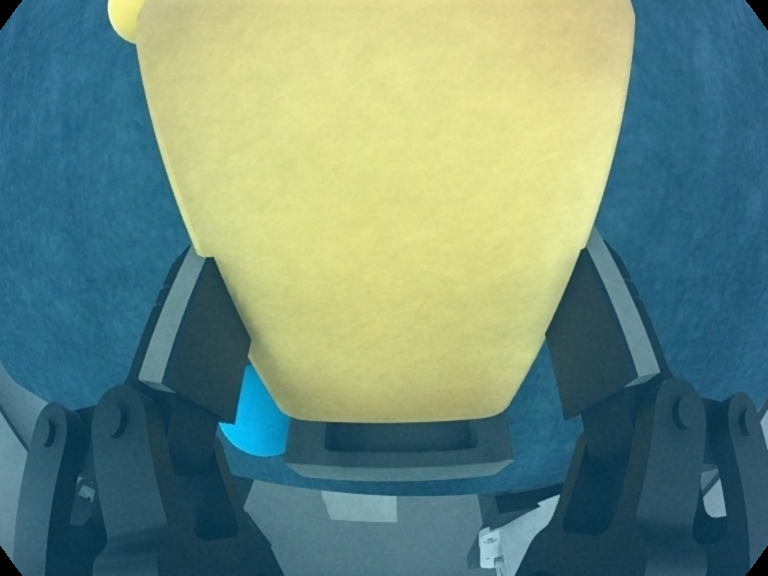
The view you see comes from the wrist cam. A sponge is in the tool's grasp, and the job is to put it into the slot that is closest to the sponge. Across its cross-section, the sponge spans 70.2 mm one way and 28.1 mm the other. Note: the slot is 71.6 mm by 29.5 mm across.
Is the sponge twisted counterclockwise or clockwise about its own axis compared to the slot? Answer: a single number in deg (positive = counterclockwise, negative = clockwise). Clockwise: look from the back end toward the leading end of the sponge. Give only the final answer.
0
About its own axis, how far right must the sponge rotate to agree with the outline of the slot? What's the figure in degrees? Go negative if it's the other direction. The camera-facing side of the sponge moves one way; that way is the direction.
0
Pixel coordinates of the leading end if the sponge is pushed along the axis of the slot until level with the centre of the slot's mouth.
[395, 432]
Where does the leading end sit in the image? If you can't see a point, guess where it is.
[393, 387]
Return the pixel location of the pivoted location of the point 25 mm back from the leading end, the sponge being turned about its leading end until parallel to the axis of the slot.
[391, 345]
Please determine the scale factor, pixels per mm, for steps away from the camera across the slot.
1.9
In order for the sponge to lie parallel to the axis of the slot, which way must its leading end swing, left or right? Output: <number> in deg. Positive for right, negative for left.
+1
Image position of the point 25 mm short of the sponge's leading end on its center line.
[392, 340]
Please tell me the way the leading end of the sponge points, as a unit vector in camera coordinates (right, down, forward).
[0.03, 0.75, 0.66]
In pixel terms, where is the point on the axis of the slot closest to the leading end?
[400, 374]
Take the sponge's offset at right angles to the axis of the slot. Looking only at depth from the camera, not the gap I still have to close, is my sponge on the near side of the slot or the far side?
It's on the near side.
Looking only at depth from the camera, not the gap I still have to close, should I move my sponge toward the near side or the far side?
Toward the far side.
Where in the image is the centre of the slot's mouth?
[400, 422]
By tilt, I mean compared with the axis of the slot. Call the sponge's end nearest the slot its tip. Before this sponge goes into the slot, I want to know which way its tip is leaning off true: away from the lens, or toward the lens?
Toward the lens
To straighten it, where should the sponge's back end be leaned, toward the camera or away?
It should be leaned toward the camera.
